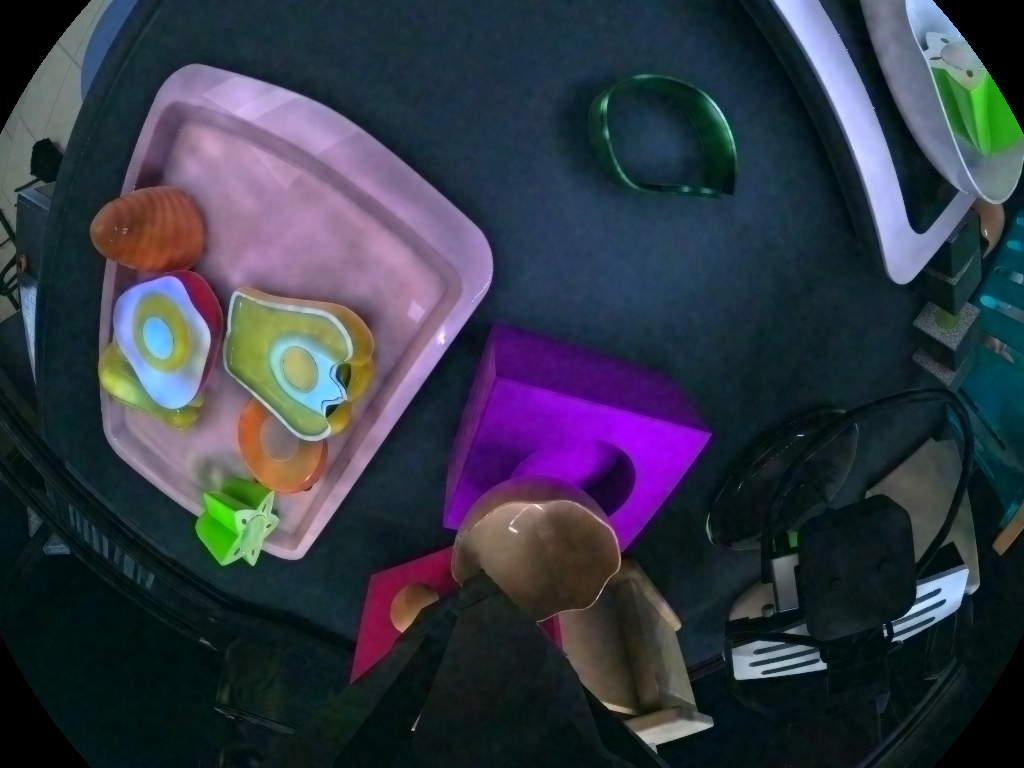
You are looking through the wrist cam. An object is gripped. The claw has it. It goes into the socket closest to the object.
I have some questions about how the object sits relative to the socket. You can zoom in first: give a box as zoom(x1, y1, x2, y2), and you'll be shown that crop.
zoom(330, 340, 670, 680)
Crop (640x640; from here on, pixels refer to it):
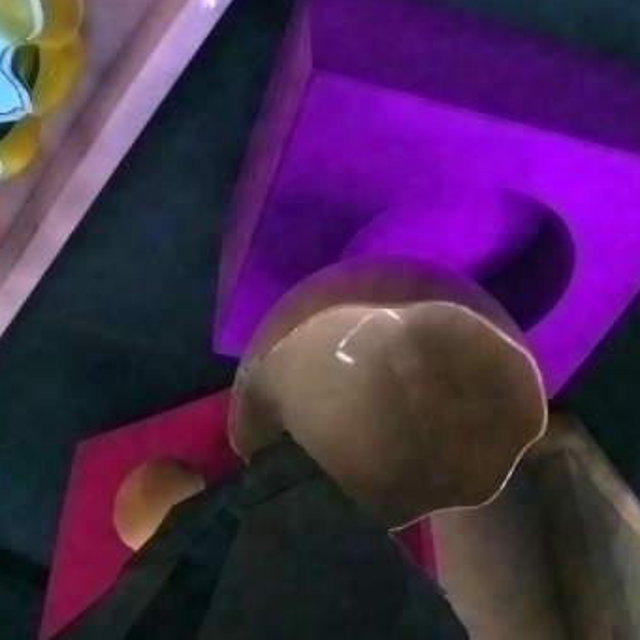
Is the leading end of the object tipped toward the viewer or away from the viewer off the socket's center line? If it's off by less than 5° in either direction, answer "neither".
away
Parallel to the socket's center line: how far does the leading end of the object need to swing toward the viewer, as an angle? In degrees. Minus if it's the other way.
14
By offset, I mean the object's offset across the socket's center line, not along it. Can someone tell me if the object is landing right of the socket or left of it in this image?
It's landing left of it.
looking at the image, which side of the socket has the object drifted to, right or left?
left
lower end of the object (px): (378, 315)
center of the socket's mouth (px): (455, 283)
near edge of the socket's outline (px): (443, 189)
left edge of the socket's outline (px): (332, 304)
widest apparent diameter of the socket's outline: 248 px
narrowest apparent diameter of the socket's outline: 167 px
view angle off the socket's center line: 48°
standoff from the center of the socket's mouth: 5.4 mm
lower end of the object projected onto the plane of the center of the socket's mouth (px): (375, 293)
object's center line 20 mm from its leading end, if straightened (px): (389, 410)
